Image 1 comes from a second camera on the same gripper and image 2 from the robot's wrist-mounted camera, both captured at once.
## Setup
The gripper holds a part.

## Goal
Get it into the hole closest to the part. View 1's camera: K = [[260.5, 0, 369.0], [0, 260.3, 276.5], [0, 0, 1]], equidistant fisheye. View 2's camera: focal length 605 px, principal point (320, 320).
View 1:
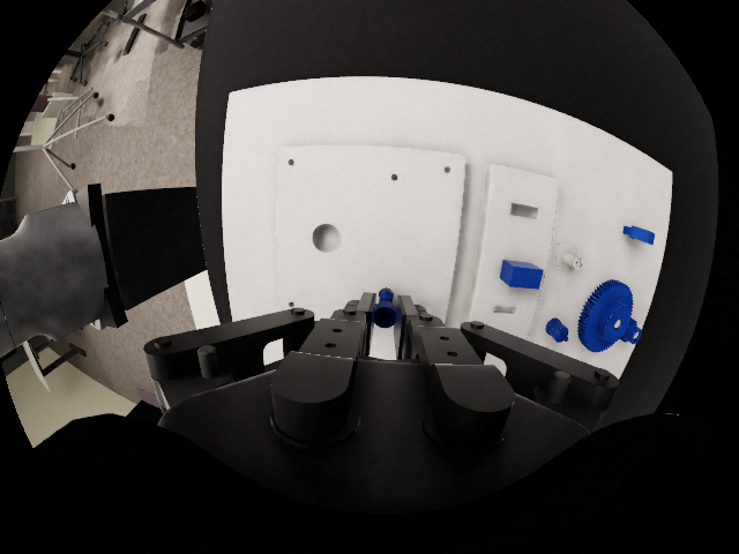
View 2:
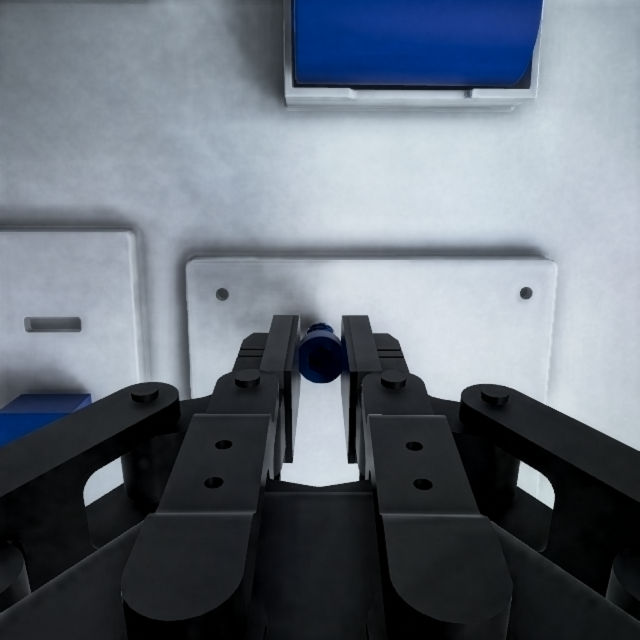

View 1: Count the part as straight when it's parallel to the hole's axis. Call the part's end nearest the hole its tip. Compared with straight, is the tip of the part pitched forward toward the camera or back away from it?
The tip is pitched forward toward the camera.
